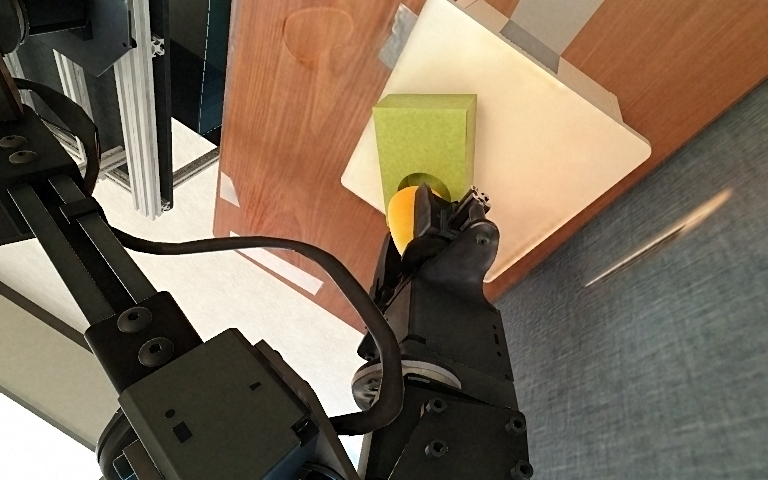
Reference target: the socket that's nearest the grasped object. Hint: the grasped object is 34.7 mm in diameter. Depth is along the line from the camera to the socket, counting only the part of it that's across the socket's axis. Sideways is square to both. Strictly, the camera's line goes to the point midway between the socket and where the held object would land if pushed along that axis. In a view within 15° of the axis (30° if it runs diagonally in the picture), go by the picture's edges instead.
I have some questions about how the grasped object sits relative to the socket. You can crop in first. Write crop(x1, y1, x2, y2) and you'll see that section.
crop(350, 140, 470, 260)
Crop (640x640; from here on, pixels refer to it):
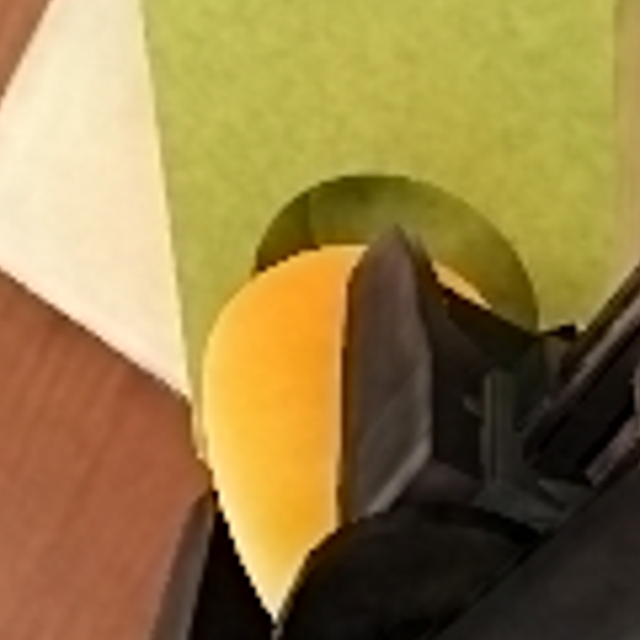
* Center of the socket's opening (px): (392,308)
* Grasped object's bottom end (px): (356,375)
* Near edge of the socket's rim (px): (457,197)
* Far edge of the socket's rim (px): (333,408)
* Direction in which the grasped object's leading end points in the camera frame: [0.08, -0.62, 0.78]
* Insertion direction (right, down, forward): [0.38, -0.59, 0.71]
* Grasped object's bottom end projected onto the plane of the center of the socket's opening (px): (396,307)

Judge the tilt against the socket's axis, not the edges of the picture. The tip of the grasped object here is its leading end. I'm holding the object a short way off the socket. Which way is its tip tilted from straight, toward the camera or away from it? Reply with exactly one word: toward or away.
away

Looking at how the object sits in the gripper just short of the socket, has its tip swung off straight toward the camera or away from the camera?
Its tip has swung 8° away from the camera.
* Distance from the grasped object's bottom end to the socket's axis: 0.6 mm
